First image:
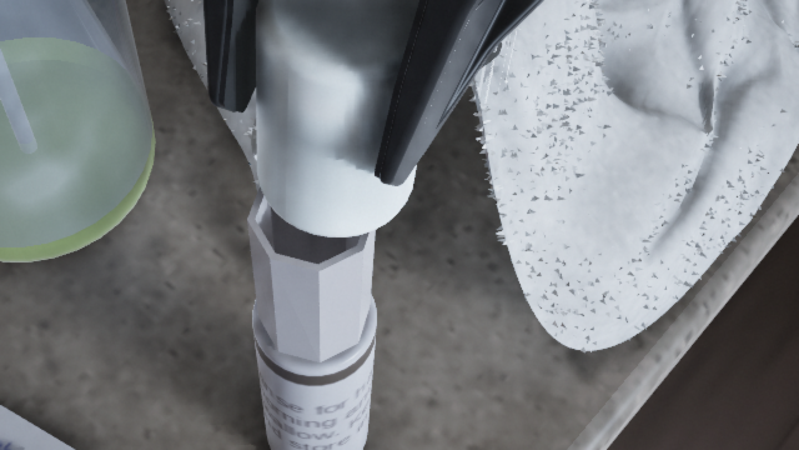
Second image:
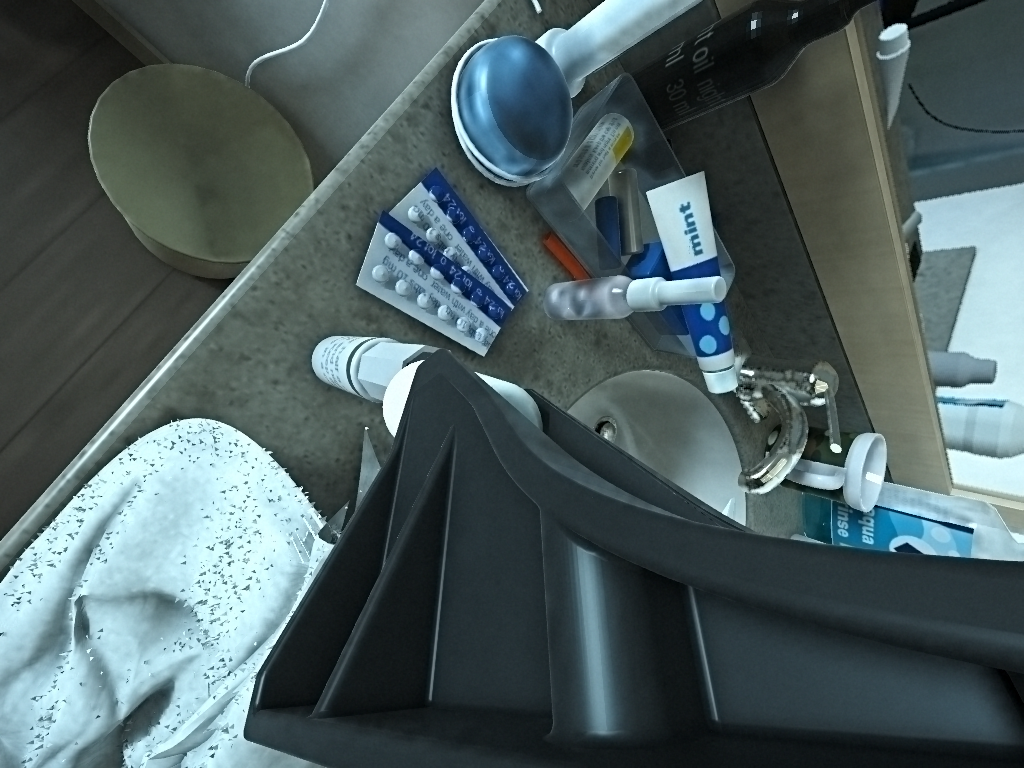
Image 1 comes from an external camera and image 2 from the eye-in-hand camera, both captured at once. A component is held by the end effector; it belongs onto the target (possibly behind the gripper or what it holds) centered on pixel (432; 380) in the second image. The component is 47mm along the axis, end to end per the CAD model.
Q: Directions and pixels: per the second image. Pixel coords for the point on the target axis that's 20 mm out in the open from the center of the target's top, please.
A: [460, 386]

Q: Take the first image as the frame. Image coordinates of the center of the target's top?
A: [312, 214]

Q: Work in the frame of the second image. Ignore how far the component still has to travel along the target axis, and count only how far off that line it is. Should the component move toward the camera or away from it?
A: away

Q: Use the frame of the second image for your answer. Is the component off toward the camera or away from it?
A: toward

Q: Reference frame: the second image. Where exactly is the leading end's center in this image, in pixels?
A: [425, 402]

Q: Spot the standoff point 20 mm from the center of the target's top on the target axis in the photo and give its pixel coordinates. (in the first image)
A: [311, 157]

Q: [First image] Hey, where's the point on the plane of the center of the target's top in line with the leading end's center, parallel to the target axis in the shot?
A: [335, 183]

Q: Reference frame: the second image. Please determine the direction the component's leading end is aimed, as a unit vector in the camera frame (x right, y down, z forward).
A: [-0.56, -0.18, 0.81]

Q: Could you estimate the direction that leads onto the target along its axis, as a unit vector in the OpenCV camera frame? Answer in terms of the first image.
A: [-0.05, 0.49, 0.87]

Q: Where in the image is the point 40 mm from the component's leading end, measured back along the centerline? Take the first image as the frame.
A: [347, 34]

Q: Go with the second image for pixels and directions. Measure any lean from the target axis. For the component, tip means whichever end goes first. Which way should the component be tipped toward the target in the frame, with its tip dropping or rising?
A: dropping

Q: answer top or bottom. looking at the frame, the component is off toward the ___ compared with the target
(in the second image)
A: bottom

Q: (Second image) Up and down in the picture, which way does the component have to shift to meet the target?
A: Up

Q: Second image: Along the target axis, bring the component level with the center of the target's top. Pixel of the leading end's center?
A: [421, 401]

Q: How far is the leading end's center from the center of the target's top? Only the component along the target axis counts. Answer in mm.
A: 2.5 mm

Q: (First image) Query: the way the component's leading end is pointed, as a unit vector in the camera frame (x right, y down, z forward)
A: [-0.09, 0.55, 0.83]

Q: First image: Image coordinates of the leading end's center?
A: [335, 177]

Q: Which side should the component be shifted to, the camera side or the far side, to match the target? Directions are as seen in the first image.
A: The camera side, 6.7 mm.
